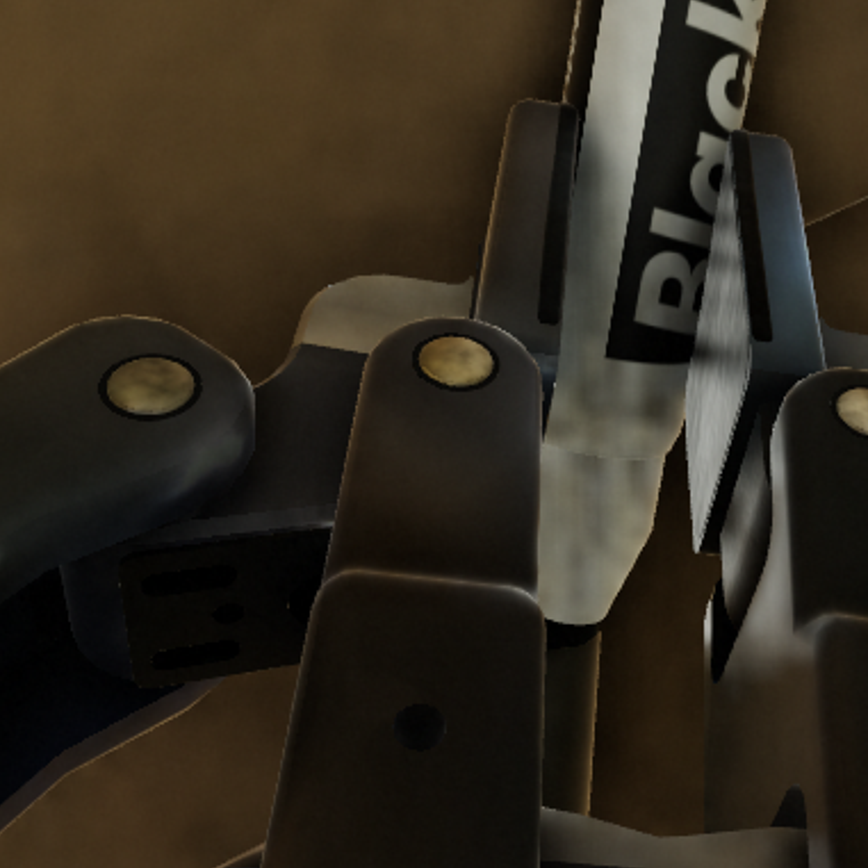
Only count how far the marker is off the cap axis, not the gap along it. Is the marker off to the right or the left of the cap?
It's off to the right.
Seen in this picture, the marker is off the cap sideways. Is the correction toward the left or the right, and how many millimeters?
Toward the left, 3.7 mm
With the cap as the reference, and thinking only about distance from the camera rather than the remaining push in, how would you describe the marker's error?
Closer to the camera than the target
